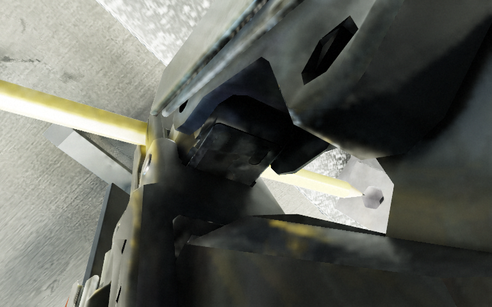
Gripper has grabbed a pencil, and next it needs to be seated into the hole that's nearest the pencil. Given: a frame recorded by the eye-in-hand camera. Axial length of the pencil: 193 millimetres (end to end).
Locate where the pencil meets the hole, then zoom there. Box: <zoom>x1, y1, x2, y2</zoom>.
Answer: <zoom>310, 140, 410, 240</zoom>
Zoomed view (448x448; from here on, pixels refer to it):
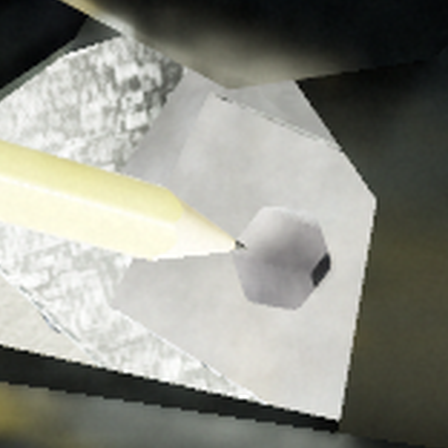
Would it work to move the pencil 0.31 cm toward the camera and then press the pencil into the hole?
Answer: No. Tilt the pencil's rear end 7° toward the camera, pivoting on its leading end. Then make that move, and slide it straight in.
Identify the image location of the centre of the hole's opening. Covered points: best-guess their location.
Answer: (280, 257)
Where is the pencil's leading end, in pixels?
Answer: (247, 248)
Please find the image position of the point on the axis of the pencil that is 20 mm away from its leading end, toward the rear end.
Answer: (119, 213)
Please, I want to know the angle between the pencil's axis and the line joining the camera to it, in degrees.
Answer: 40
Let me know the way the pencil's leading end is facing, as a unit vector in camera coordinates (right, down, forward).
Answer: [0.82, 0.24, 0.52]
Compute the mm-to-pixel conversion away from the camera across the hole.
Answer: 8.5
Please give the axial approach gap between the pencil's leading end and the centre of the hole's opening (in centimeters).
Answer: 0.16
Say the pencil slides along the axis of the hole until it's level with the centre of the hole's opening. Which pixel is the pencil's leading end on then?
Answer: (255, 251)
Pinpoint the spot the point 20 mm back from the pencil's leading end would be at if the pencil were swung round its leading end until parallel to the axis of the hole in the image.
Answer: (138, 214)
